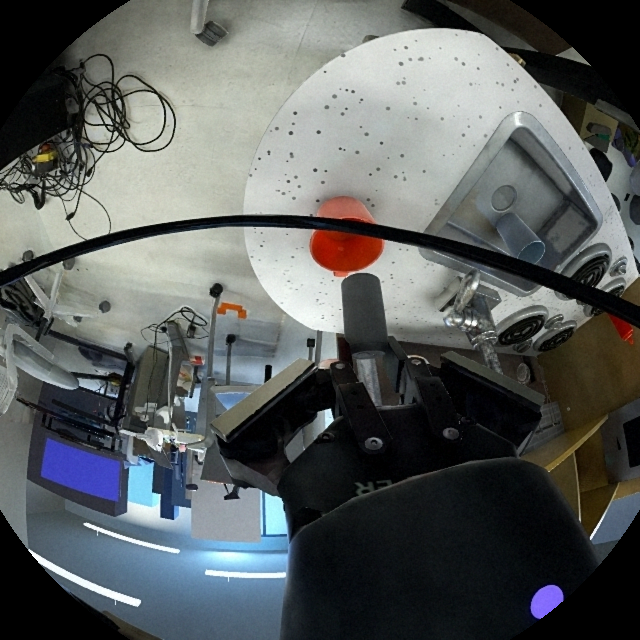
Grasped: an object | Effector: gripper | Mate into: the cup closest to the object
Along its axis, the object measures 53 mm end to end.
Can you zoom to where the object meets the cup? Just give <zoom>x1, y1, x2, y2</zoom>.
<zoom>240, 160, 490, 410</zoom>
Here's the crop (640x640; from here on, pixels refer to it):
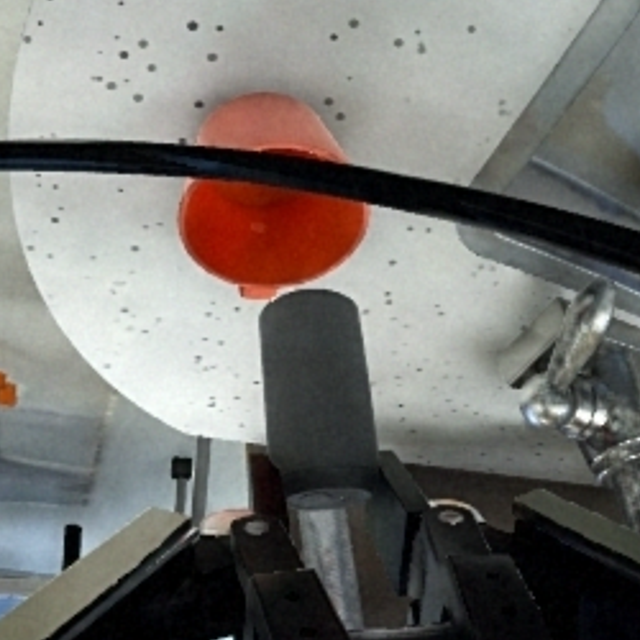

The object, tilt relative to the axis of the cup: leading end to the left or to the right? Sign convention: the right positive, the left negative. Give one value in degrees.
3

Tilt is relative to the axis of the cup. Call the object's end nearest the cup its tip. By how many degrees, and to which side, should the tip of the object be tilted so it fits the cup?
3° to the left

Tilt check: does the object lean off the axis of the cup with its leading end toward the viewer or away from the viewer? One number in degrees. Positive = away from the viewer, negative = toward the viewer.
-10

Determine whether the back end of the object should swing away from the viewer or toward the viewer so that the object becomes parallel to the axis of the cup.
toward

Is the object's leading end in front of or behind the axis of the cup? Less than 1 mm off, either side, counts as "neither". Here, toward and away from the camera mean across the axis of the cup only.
behind
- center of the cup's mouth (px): (275, 223)
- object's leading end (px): (308, 311)
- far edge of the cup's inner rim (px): (286, 284)
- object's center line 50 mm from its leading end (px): (326, 487)
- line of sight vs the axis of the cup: 41°
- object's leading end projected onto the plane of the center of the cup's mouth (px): (295, 241)
